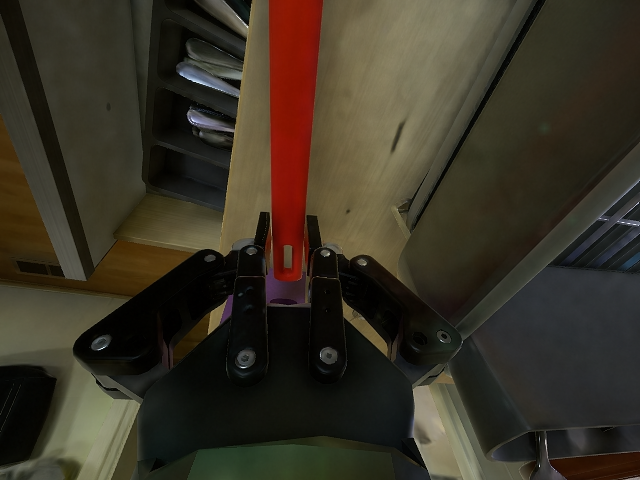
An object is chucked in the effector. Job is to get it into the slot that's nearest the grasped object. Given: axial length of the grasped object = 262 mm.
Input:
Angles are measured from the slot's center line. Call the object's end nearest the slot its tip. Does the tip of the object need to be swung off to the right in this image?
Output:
No.
